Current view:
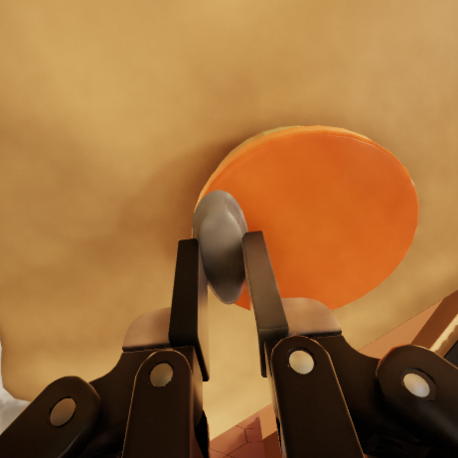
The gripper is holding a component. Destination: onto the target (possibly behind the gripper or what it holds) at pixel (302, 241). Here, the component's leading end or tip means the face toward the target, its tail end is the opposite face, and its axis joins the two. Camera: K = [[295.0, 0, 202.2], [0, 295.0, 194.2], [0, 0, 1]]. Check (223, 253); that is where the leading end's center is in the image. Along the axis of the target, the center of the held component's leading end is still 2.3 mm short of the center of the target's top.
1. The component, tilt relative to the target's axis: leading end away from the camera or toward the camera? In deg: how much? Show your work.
If it were straight, the component would be seen about 39° from end-on
It's seen about 39° from end-on
Its tail end leans 39 - 39 = 0°
=> 0°
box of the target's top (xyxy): [191, 132, 420, 318]
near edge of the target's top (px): (282, 137)
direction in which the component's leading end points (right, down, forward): [0.01, -0.47, 0.88]
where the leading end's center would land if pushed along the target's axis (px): (223, 249)
